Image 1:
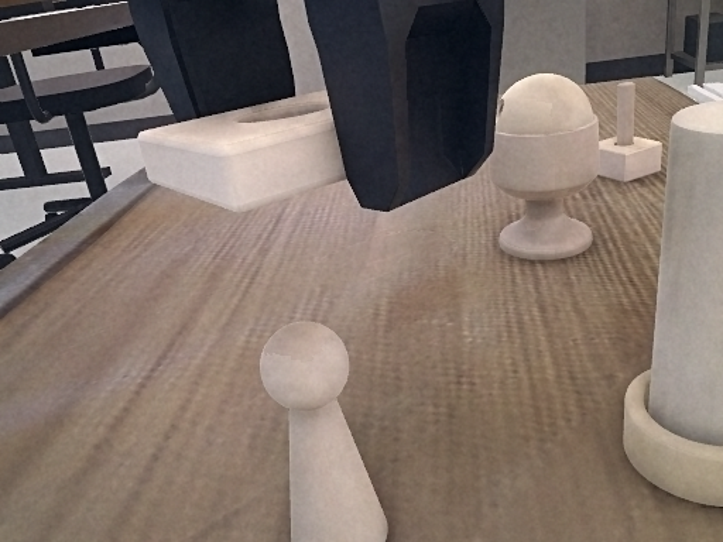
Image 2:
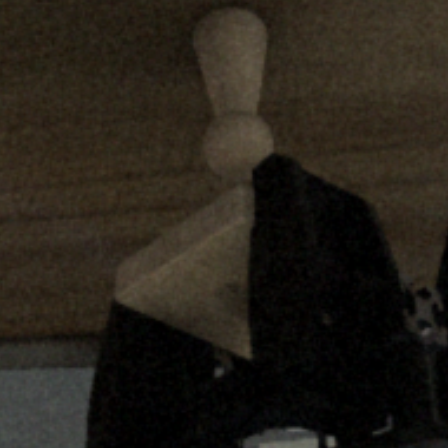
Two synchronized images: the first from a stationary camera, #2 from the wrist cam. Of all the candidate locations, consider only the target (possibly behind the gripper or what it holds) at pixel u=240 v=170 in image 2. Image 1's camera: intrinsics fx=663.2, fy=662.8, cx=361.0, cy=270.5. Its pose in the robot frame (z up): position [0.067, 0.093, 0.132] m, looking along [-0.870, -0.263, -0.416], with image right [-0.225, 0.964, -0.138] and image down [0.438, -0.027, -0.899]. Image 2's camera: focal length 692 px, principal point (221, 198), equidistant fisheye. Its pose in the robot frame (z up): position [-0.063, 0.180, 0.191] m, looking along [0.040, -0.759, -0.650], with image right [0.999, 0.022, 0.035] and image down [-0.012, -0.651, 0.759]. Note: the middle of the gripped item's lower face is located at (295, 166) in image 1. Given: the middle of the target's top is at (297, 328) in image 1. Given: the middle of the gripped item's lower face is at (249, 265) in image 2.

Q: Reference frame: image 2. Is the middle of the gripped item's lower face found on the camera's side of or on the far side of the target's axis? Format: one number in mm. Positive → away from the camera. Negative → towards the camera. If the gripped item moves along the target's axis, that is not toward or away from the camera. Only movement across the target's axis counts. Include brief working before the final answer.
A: Image 2: leading end at (249, 265), target at (240, 170)
Image 1: leading end at (295, 166), target at (297, 328)
Let g be the gap along the axis, d the offset away from image 2's camera, and s the offset to the right in image 2
s ≈ 0.5 mm
In image 2 it looks 22.3 mm out along the axis: 0.73 g + 0.68 d = 22.3
In image 1 it looks 6.1 mm across the axis (right is positive): -0.95 d - 0.32 s = 6.1
Solving: g = 36.7 mm, d = -6.6 mm
Final answer: -6.6
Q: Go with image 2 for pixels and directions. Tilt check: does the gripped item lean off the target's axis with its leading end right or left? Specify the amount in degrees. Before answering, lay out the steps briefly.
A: Leading end at (249, 265)
10 mm back along its center line: (249, 302)
If it were straight, that would be at (251, 301)
The difference has a component of 2.7 px left
At about 4.44 px/mm, that's 2.7 / 4.44 = 0.6 mm
Its rear end leans asin(0.6 / 10) = 3° that way, so its leading end points right
Final answer: right, 3°
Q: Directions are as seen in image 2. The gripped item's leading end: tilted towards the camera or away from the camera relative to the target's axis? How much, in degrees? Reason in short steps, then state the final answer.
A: Leading end at (249, 265)
10 mm back along its center line: (249, 302)
If it were straight, that would be at (251, 301)
The difference has a component of 0.4 px away from the camera
At about 2.33 px/mm, that's 0.4 / 2.33 = 0.2 mm
Its rear end leans asin(0.2 / 10) = 1° that way, so its leading end points towards the camera
Final answer: towards, 1°
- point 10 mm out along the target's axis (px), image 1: (288, 287)
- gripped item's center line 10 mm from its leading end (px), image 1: (286, 114)
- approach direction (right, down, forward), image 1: [0.14, 0.90, 0.42]
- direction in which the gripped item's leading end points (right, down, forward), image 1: [0.15, 0.92, 0.36]
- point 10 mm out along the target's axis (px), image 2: (242, 198)
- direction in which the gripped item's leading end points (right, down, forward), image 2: [0.02, -0.77, 0.63]
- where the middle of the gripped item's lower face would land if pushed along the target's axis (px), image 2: (241, 153)
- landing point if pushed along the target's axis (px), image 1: (326, 328)
